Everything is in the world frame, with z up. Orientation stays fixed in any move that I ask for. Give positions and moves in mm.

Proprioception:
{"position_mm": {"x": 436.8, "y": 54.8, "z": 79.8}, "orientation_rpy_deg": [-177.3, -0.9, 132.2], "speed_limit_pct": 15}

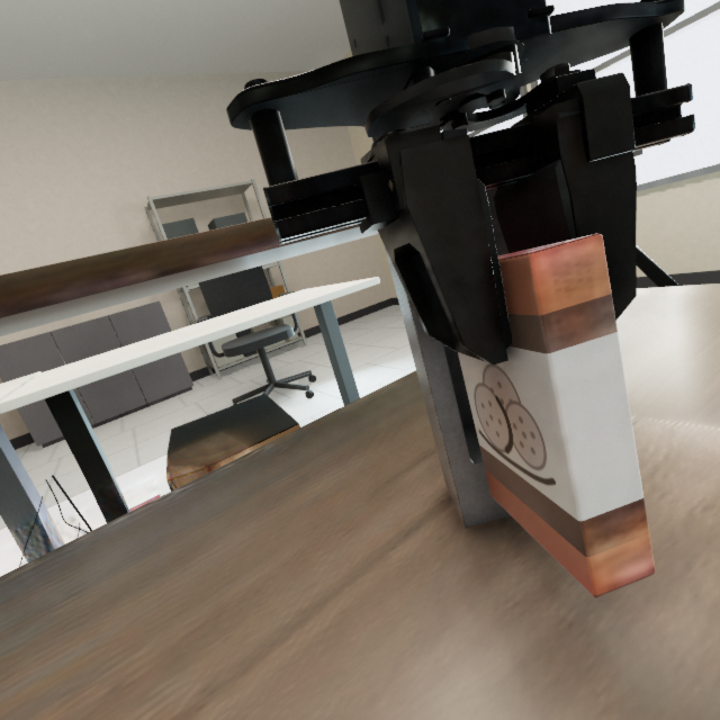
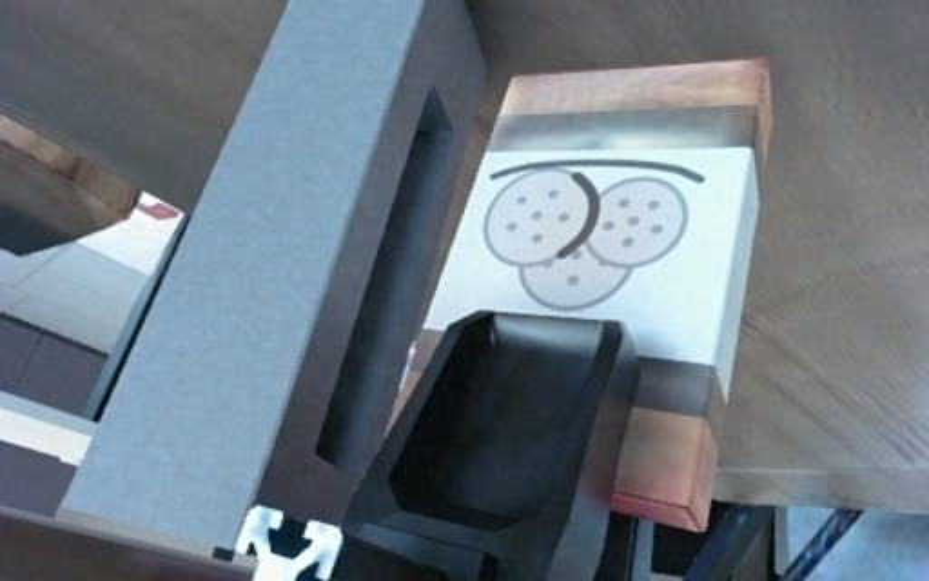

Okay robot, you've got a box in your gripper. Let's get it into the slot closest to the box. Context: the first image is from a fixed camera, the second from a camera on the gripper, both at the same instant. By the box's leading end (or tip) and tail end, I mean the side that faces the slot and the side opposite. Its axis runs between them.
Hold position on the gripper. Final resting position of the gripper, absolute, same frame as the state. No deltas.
{"x": 436.8, "y": 54.8, "z": 79.8}
